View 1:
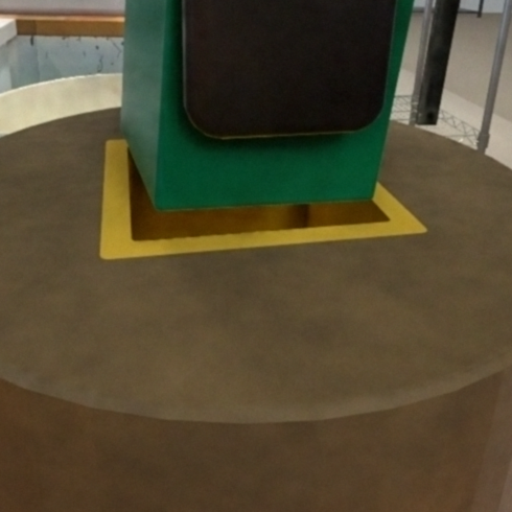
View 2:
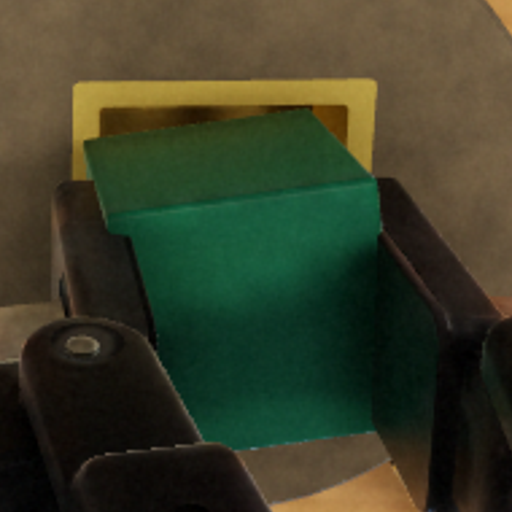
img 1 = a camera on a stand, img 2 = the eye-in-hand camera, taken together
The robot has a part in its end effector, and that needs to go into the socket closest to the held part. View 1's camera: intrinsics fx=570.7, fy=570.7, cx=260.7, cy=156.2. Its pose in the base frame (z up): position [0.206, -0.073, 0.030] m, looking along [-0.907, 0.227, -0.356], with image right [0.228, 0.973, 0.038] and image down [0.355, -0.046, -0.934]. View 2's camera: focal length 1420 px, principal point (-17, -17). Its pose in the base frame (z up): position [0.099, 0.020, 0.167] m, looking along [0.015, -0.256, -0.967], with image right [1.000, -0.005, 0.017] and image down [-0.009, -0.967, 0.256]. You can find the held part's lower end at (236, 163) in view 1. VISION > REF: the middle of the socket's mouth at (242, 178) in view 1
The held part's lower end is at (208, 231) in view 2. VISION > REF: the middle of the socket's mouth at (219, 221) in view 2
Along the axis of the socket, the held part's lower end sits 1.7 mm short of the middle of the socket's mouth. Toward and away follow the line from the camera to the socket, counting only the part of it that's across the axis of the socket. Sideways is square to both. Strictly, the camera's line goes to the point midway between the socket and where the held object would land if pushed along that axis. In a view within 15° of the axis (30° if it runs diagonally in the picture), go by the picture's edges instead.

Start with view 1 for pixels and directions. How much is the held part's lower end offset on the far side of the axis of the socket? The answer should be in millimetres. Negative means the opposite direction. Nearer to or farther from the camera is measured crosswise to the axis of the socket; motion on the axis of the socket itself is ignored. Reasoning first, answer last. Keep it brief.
View 1: leading end at (236, 163), socket at (242, 178)
View 2: leading end at (208, 231), socket at (219, 221)
Let g be the gap along the axis, d the offset away from view 1's camera, and s the offset to the right in view 1
s ≈ -0.9 mm
In view 1 it looks 2.2 mm out along the axis: 0.92 g + 0.39 d = 2.2
In view 2 it looks -1.9 mm across the axis (right is positive): -0.82 d + 0.57 s = -1.9
Solving: g = 1.7 mm, d = 1.7 mm
Final answer: 1.7
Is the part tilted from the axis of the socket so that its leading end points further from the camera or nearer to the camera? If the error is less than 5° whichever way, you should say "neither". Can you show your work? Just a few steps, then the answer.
If it were straight, the part would be seen about 68° from end-on
It's seen about 69° from end-on
Its back end leans 69 - 68 = 1° further from the camera, so its leading end points nearer to the camera
Final answer: neither
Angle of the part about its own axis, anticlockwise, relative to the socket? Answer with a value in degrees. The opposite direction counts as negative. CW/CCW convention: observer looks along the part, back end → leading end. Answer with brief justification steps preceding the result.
Across its leading end, its midline runs from (134, 165) to (325, 161)
Matched to the socket, that would run from (133, 160) to (330, 165)
So it's rolled about 7° anticlockwise
Final answer: 7
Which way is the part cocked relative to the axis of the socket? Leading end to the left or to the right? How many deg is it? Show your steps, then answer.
Leading end at (236, 163)
10 mm back along its center line: (243, 96)
If it were straight, that would be at (238, 95)
The difference has a component of 5.9 px to the right
At about 7.22 px/mm, that's 5.9 / 7.22 = 0.8 mm
Its back end leans asin(0.8 / 10) = 5° that way, so its leading end points to the left
Final answer: Left, 5°
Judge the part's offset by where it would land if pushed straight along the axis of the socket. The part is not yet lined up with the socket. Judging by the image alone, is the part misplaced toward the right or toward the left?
Toward the left
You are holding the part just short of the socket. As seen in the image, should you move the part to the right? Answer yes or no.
Yes
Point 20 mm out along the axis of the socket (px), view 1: (246, 38)
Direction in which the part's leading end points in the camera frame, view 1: [-0.12, 0.93, 0.34]
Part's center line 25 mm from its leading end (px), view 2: (248, 309)
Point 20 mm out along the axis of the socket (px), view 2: (250, 293)
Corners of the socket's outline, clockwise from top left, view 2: (99, 106), (349, 104), (334, 330), (95, 334)
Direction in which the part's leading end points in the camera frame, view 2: [-0.02, -0.18, 0.98]
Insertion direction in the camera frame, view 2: [-0.02, -0.26, 0.97]
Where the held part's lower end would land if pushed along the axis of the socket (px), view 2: (205, 225)
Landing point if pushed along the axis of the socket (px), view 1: (236, 174)
